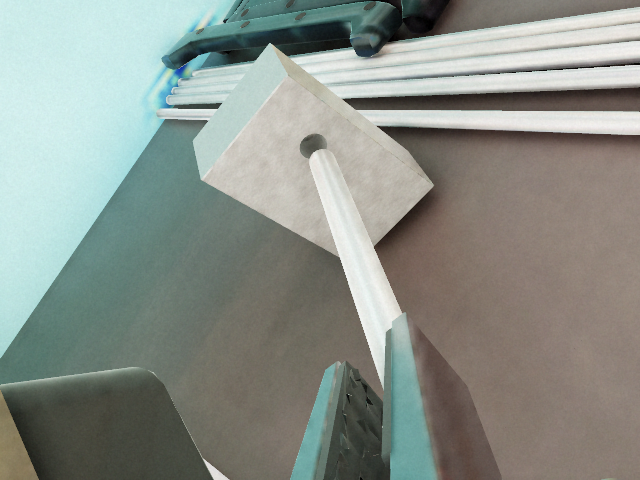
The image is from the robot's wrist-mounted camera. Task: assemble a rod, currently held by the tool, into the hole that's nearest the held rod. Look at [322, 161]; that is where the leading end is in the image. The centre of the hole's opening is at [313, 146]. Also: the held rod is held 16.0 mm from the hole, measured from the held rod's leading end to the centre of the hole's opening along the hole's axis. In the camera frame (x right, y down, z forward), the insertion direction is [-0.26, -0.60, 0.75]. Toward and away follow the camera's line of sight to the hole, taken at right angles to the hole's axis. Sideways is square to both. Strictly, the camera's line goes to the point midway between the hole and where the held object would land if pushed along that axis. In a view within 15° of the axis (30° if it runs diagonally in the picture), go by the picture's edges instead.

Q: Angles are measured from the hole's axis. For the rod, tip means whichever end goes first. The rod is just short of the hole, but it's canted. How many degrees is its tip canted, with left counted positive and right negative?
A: -3°

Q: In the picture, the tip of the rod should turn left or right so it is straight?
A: left

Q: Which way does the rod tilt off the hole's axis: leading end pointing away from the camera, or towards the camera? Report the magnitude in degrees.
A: away, 10°

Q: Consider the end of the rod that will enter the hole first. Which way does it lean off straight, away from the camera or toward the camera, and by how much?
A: Away from the camera, 10°
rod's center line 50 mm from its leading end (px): [342, 215]
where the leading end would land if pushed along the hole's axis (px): [312, 143]
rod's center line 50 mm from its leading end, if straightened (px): [357, 228]
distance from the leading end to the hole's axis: 2 mm
